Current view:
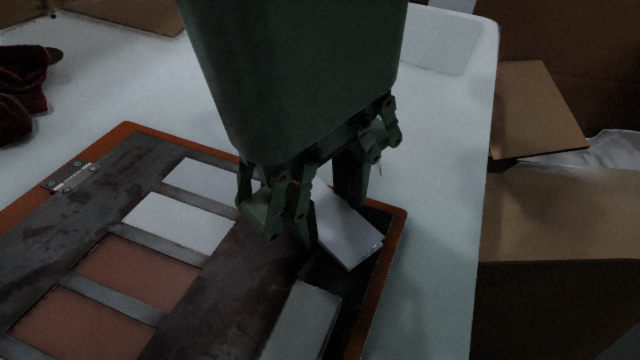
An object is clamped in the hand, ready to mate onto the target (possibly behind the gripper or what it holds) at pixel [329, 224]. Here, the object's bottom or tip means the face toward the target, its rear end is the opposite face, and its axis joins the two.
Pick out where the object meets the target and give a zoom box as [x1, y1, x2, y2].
[250, 100, 460, 310]
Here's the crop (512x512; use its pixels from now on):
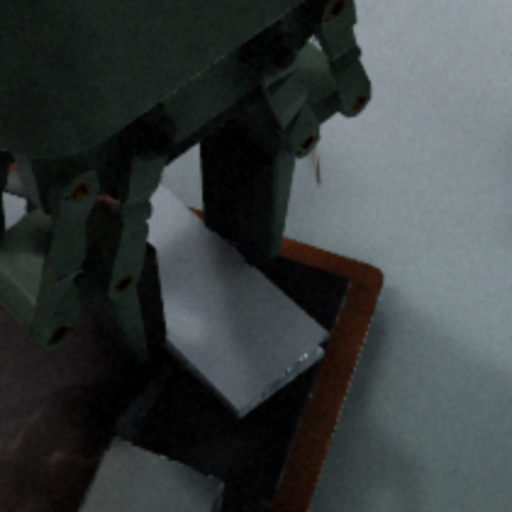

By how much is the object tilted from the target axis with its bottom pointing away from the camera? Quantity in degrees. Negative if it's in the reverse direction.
12

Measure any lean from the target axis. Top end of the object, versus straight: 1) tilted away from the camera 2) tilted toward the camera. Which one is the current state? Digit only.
2

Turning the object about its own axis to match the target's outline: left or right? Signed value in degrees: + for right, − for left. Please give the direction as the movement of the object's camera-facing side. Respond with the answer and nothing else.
1

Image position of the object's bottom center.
(195,290)

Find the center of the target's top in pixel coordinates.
(194,302)

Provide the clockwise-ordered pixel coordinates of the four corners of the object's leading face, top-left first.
(73,248), (158,185), (328,336), (239,414)

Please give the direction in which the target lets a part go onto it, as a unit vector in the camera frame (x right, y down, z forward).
[-0.06, 0.73, 0.68]

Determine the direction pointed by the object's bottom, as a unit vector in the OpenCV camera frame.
[0.07, 0.59, 0.81]

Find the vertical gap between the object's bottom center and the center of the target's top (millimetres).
6.1 mm

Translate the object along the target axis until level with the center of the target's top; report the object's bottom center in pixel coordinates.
(194,304)

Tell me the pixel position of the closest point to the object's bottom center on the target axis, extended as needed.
(196,289)
